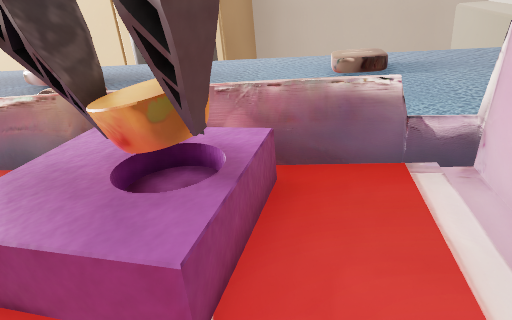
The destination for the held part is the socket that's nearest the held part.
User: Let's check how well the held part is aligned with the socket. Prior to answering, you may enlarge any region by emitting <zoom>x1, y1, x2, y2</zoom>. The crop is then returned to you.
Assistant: <zoom>40, 50, 270, 280</zoom>
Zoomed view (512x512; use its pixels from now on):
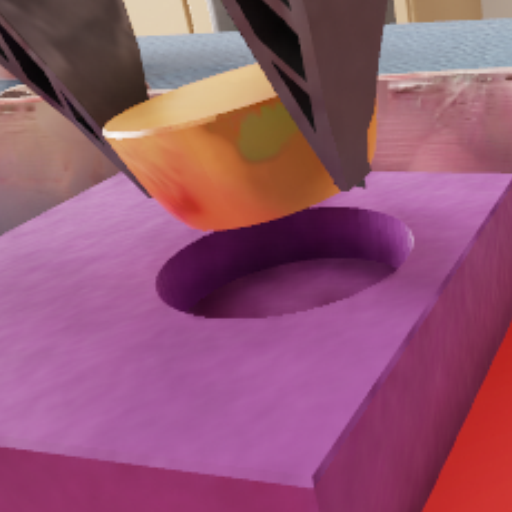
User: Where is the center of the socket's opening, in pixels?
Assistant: (287, 255)
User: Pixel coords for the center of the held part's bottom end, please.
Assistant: (278, 188)
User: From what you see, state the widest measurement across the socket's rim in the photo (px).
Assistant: 261 px
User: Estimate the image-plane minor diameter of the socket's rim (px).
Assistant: 102 px
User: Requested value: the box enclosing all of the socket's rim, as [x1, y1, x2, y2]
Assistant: [155, 206, 413, 319]
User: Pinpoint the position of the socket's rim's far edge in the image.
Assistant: (279, 212)
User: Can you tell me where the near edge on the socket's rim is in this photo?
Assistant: (298, 312)
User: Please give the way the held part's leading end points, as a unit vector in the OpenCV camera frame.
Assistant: [0.24, 0.89, 0.39]
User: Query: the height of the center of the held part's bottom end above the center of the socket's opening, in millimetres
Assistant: 9.3 mm
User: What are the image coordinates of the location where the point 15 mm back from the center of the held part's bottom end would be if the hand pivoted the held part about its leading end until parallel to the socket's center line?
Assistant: (259, 93)
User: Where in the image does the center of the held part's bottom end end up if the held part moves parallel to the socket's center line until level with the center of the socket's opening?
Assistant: (290, 243)
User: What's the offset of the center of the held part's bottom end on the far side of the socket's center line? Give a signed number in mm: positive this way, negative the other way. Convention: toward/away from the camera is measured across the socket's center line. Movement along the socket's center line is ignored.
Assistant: 4.3
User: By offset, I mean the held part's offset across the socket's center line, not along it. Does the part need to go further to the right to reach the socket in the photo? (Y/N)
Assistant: N
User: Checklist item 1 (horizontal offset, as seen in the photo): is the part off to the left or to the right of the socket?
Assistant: Right
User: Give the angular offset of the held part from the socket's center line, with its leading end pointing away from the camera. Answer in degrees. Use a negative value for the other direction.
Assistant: -4
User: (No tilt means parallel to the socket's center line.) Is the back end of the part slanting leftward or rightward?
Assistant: It slants leftward.
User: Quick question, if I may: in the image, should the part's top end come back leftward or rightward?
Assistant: It should come back 8° rightward.
